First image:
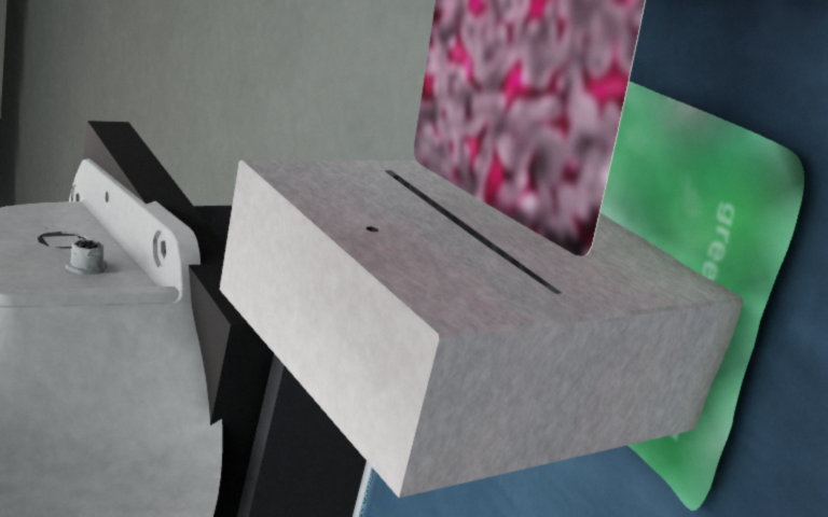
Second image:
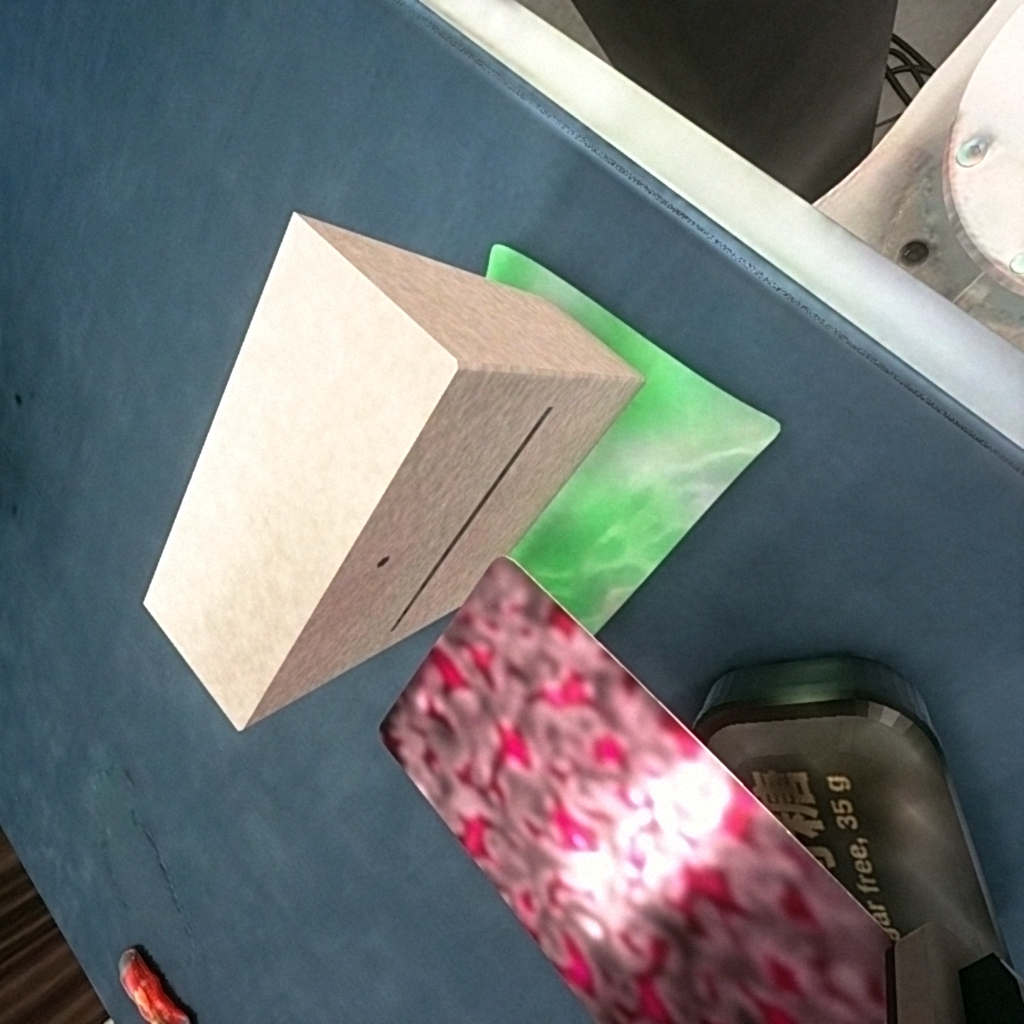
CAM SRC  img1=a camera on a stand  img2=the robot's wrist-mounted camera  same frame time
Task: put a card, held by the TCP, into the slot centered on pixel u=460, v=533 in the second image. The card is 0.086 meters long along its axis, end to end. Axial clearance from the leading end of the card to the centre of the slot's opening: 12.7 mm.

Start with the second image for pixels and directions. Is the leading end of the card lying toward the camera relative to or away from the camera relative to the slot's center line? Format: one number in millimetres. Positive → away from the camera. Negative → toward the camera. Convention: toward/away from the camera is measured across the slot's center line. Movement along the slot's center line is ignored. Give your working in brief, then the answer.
The second image: leading end at (431, 650), slot at (460, 533)
The first image: leading end at (490, 205), slot at (462, 225)
Let g be the gap along the axis, d the offset away from the second image's camera, and s the offset to the right in the second image
s ≈ -20.3 mm
In the second image it looks 12.6 mm out along the axis: 0.96 g + 0.29 d + 0.03 s = 12.6
In the first image it looks 4.2 mm across the axis (right is positive): 1.0 d - 0.05 s = 4.2
Solving: g = 12.8 mm, d = 3.2 mm
Final answer: 3.2

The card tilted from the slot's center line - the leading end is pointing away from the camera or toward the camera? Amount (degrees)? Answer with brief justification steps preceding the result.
Leading end at (431, 650)
50 mm back along its center line: (617, 868)
If it were straight, that would be at (617, 858)
The difference has a component of 8.2 px toward the camera
At about 1.8 px/mm, that's 8.2 / 1.8 = 4.6 mm
Its tail end leans asin(4.6 / 50) = 5° that way, so its leading end points away from the camera
Final answer: Away, 5 degrees

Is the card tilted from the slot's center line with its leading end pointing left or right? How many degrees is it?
Right, 1 degree

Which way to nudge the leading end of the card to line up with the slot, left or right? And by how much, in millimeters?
Right, 20.3 mm
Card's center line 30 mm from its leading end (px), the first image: (514, 52)
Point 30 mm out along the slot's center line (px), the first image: (496, 93)
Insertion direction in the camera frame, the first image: [-0.21, 0.90, 0.38]
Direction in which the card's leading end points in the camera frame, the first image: [-0.12, 0.91, 0.39]
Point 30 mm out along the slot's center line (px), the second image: (565, 640)
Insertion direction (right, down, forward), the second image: [-0.69, -0.68, 0.25]
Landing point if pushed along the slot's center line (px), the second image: (390, 604)
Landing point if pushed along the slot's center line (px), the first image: (475, 263)

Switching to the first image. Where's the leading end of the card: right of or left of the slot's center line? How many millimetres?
Right, 4.4 mm

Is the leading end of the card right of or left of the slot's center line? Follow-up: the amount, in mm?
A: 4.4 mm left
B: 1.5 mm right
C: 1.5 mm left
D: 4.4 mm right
D

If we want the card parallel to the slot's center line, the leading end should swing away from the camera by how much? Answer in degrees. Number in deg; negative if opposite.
-1

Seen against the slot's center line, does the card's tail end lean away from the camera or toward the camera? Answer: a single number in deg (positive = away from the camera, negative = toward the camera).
-1
